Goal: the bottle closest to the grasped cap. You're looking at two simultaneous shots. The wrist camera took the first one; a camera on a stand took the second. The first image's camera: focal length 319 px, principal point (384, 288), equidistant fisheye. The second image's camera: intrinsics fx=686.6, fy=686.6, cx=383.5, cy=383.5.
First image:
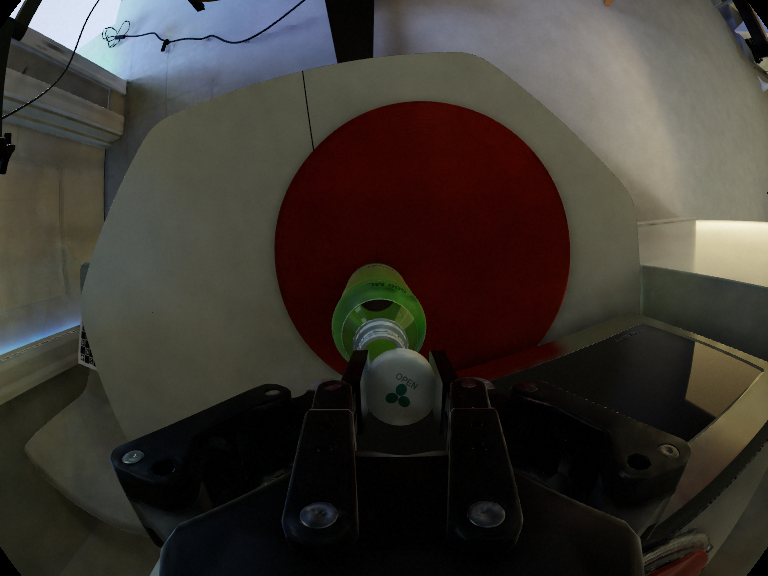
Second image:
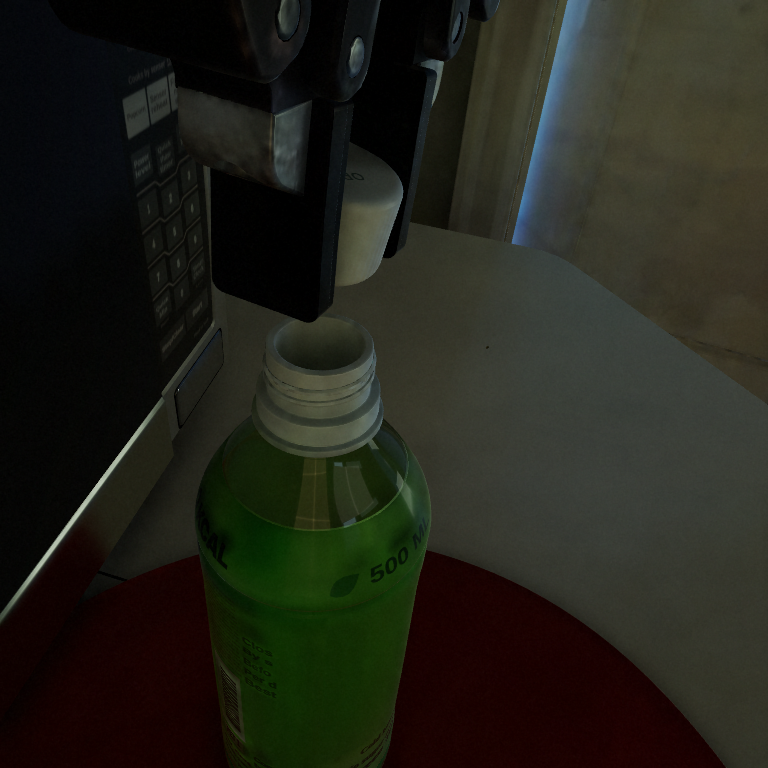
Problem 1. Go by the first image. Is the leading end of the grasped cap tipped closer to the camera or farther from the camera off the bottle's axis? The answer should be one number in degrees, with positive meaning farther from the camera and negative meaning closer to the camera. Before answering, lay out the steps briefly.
If it were straight, the grasped cap would be seen about 26° from end-on
It's seen about 14° from end-on
Its tail end leans 26 - 14 = 12° closer to the camera, so its leading end points farther from the camera
Answer: 12
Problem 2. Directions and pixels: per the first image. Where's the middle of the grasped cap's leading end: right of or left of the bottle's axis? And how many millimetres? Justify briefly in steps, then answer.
Leading end at (400, 380), bottle at (381, 358)
Gap along the axis ≈ 28.2 mm
Pushed straight on, it lands at (395, 357)
Its miss has a component of 13.8 px right
Scale that way ≈ 1.91 px/mm
Offset = 13.8 / 1.91 = 7.2 mm
Answer: Right, 7.2 mm
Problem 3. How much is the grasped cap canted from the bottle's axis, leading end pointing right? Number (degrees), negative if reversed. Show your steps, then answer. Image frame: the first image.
Leading end at (400, 380)
10 mm back along its center line: (400, 386)
If it were straight, that would be at (402, 391)
The difference has a component of 1.3 px left
At about 2.44 px/mm, that's 1.3 / 2.44 = 0.5 mm
Its tail end leans asin(0.5 / 10) = 3° that way, so its leading end points right
Answer: 3
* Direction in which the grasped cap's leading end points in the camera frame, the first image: [0.05, 0.05, 1.00]
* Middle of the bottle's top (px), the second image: (320, 341)
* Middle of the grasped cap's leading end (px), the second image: (305, 244)
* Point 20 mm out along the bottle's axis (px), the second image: (322, 265)
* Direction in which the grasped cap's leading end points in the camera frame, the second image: [-0.30, 0.73, 0.62]
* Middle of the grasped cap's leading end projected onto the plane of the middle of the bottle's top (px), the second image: (304, 358)
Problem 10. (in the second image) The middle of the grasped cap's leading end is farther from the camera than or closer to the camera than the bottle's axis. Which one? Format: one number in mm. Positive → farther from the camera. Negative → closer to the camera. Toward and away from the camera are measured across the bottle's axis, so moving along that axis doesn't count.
-6.3
